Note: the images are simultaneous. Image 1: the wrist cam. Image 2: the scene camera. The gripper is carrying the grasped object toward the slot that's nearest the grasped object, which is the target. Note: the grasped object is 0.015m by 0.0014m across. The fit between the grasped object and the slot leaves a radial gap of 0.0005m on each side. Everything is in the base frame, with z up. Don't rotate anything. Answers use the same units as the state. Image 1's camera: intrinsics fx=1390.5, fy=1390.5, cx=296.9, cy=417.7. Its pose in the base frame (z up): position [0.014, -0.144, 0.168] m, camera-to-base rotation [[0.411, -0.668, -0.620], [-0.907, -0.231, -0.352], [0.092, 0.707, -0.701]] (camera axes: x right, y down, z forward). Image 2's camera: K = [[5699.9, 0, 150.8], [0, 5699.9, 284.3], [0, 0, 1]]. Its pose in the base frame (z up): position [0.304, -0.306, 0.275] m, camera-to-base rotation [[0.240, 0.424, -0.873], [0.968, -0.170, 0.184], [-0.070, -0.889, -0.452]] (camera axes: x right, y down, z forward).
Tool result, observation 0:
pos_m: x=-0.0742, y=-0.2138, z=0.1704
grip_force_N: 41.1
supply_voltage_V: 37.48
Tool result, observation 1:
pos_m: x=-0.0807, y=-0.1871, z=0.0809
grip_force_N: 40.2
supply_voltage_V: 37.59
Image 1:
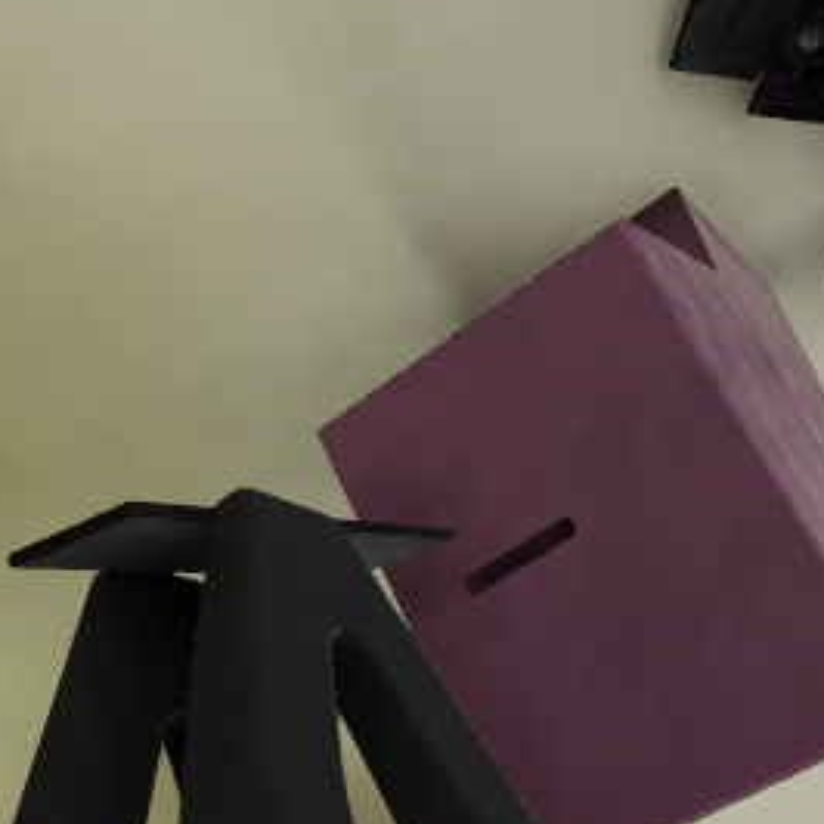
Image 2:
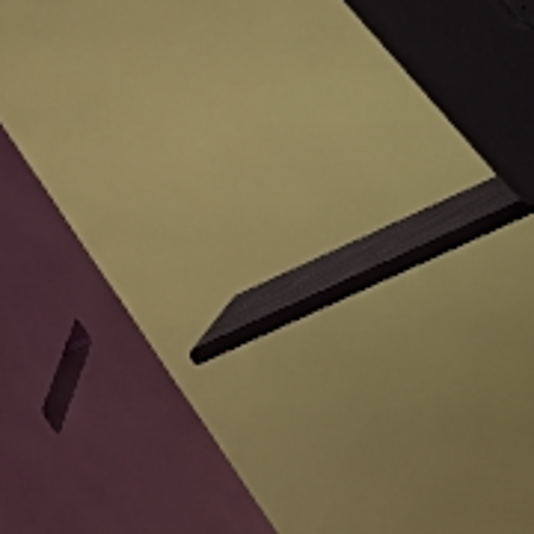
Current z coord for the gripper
0.0809
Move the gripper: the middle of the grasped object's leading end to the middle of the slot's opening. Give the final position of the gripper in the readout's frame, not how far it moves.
x=-0.0760, y=-0.2002, z=0.0818
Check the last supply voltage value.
37.59 V
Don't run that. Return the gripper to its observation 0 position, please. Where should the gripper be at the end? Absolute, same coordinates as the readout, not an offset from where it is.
x=-0.0742, y=-0.2138, z=0.1704
